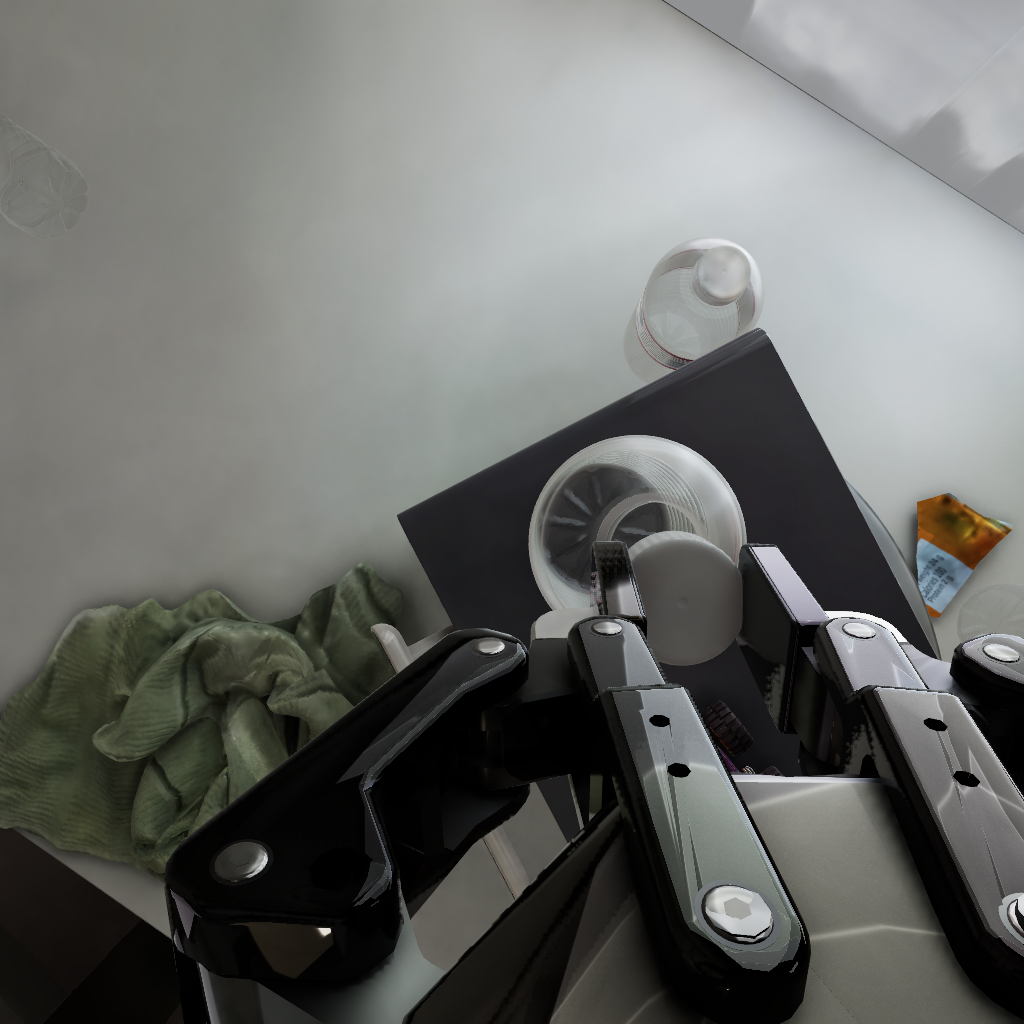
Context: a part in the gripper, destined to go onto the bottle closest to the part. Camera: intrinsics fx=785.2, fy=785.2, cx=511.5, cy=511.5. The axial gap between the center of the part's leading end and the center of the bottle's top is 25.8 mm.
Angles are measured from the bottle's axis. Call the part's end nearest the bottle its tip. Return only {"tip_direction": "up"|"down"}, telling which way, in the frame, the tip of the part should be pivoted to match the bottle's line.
{"tip_direction": "down"}
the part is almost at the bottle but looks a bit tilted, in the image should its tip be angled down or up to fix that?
its tip should be angled down.
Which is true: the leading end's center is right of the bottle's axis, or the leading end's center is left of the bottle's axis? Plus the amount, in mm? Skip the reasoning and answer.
Right, 1.0 mm
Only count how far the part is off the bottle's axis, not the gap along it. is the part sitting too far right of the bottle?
yes
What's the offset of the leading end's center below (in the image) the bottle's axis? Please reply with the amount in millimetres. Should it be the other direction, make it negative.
8.1
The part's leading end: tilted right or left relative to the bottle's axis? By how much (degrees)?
0°
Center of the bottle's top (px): (652, 548)
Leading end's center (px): (672, 592)
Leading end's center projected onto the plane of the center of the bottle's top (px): (656, 580)
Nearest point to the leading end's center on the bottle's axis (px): (668, 556)
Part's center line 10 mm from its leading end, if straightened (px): (680, 598)
